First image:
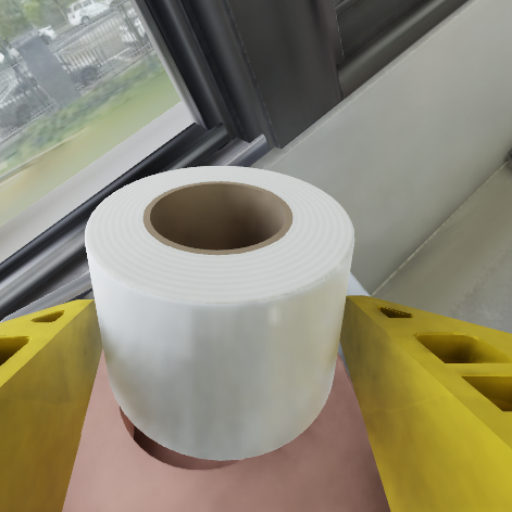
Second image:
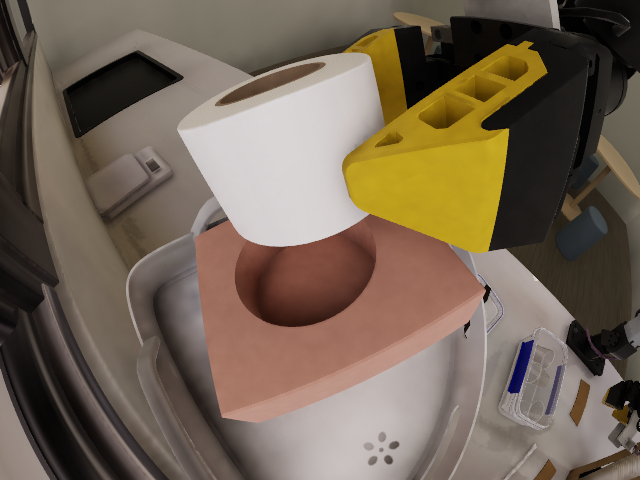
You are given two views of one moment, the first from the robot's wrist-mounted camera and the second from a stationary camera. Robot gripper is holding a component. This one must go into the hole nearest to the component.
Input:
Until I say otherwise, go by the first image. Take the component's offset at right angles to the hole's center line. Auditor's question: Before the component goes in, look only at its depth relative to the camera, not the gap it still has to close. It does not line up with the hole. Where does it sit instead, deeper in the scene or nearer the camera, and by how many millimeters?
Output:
Nearer the camera, 15.1 mm
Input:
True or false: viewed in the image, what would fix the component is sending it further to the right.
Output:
False
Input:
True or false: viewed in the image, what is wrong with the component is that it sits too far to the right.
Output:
True
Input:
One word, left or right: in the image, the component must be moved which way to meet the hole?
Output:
left
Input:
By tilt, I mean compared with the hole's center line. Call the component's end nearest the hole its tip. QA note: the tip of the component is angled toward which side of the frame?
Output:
Left
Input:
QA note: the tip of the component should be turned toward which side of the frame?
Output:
Right
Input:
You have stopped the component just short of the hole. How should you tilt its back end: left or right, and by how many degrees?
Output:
Left, 7°
